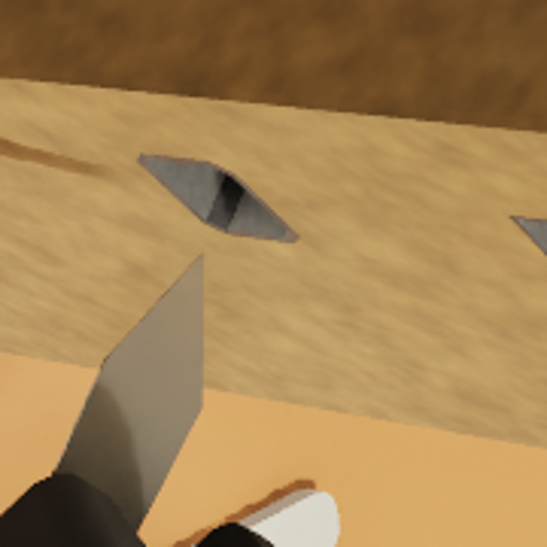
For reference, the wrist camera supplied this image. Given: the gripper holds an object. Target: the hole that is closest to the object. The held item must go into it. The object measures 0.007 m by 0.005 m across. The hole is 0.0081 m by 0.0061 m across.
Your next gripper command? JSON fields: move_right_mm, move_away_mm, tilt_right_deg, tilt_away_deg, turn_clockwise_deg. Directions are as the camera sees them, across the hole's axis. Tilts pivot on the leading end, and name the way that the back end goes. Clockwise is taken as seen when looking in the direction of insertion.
{"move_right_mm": -0.4, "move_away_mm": -0.3, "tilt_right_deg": 1, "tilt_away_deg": 1, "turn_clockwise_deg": 38}
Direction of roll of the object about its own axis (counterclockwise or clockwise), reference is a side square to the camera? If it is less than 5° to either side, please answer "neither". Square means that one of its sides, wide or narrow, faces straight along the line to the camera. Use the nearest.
Clockwise
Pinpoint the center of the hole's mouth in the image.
(218, 198)
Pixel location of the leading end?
(203, 254)
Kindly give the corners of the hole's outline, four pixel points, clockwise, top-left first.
(138, 158), (222, 168), (297, 239), (214, 228)
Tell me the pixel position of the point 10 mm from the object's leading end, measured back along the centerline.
(131, 412)
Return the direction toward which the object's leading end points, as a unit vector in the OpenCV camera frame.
[0.38, -0.83, 0.41]
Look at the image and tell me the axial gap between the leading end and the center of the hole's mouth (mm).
3.2 mm
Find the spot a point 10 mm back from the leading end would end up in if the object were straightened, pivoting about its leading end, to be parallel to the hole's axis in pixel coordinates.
(133, 414)
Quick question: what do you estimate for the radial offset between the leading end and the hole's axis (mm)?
0.6 mm
